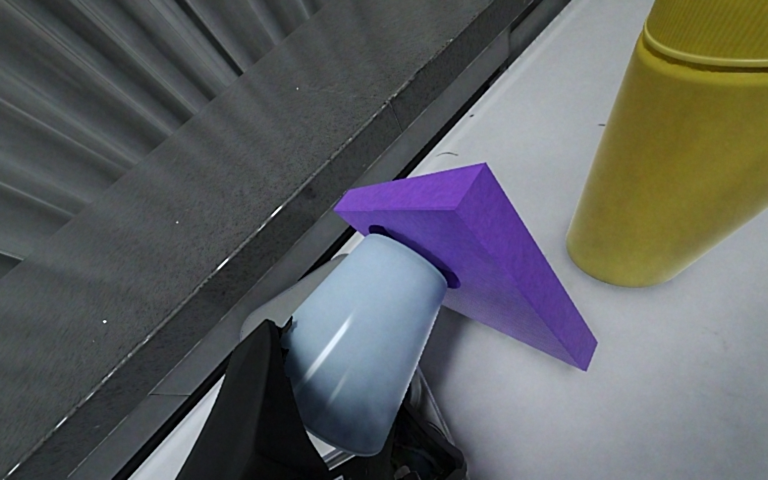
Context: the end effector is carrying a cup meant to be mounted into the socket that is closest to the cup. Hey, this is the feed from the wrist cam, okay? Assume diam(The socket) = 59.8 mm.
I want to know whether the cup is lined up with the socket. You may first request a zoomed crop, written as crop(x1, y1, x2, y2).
crop(280, 190, 520, 430)
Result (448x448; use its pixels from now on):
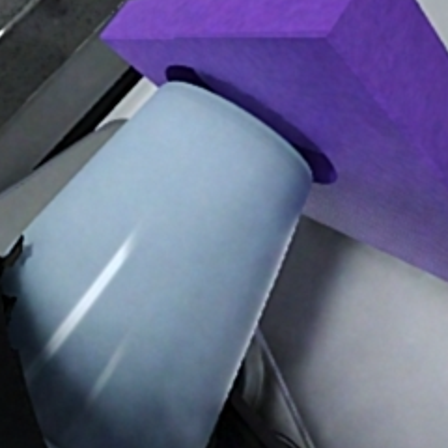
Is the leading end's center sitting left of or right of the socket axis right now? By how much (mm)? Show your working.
Leading end at x=236, y=132, socket at x=245, y=127
Gap along the axis ≈ 1.4 mm
Pushed straight in, it lands at x=238, y=128
Its miss has a component of 5.0 px left
Scale that way ≈ 3.25 px/mm
Offset = 5.0 / 3.25 = 1.5 mm
Answer: Left, 1.5 mm
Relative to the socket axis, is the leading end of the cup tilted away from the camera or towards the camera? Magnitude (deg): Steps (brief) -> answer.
If it were straight, the cup would be seen about 77° from end-on
It's seen about 77° from end-on
Its tail end leans 77 - 77 = 0°
Answer: 0°
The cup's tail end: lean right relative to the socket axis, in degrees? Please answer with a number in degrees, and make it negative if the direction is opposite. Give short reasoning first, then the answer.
Leading end at x=236, y=132
50 mm back along its center line: x=144, y=272
If it were straight, that would be at x=143, y=271
The difference has a component of 1.0 px right
At about 3.48 px/mm, that's 1.0 / 3.48 = 0.3 mm
Its tail end leans asin(0.3 / 50) = 0° that way
Answer: 0
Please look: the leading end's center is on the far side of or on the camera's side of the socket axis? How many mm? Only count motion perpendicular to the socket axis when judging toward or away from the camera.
Hard to tell from this view: probably between 1.0 mm to the camera's side and 10.0 mm to the far side. I'd look again from closer, or from another side.
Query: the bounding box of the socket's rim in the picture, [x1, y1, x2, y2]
[165, 65, 337, 184]
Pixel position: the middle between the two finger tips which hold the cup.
x=77, y=307
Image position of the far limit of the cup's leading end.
x=227, y=146
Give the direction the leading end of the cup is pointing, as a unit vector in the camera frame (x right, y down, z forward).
[0.56, -0.79, 0.25]
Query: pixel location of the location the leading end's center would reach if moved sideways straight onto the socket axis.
x=243, y=130
